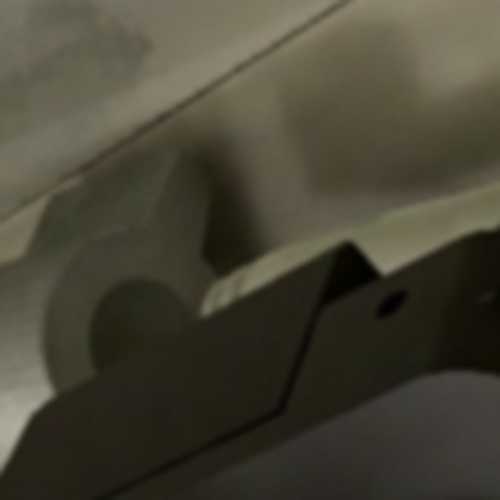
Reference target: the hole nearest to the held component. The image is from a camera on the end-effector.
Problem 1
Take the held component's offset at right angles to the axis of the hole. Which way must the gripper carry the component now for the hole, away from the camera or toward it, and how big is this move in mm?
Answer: Toward the camera, 4.9 mm.
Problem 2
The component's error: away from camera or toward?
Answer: Away from the camera.
